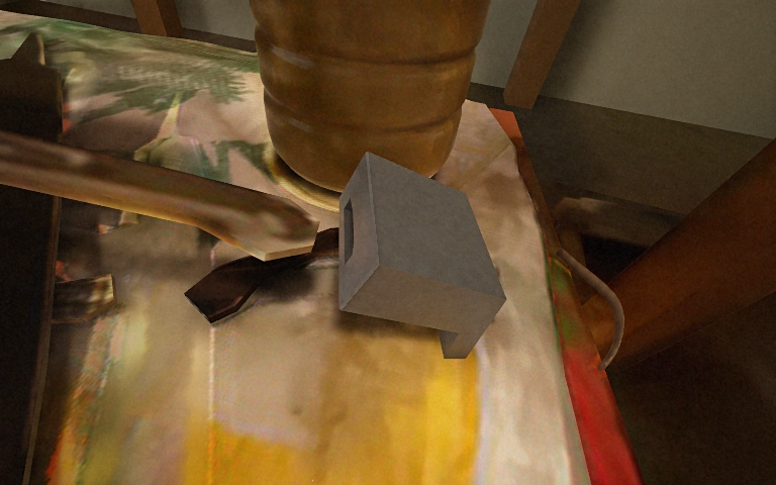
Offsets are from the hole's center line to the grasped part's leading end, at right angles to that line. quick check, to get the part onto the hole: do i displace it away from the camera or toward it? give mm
away from the camera, 3 mm

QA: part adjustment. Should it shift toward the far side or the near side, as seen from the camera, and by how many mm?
Far side, 3 mm

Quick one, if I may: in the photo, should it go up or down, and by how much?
Up, 4 mm

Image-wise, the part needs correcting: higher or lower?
Higher

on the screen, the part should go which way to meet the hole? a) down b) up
b

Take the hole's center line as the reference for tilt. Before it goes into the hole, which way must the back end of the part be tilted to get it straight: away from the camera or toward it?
The back end must be tilted 3° toward the camera.

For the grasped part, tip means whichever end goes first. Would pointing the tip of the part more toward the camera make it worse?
Yes

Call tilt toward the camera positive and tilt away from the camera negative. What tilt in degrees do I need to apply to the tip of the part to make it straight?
-3°

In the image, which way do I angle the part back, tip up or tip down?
Tip down

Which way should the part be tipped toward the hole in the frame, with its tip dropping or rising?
dropping

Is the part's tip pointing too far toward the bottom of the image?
No
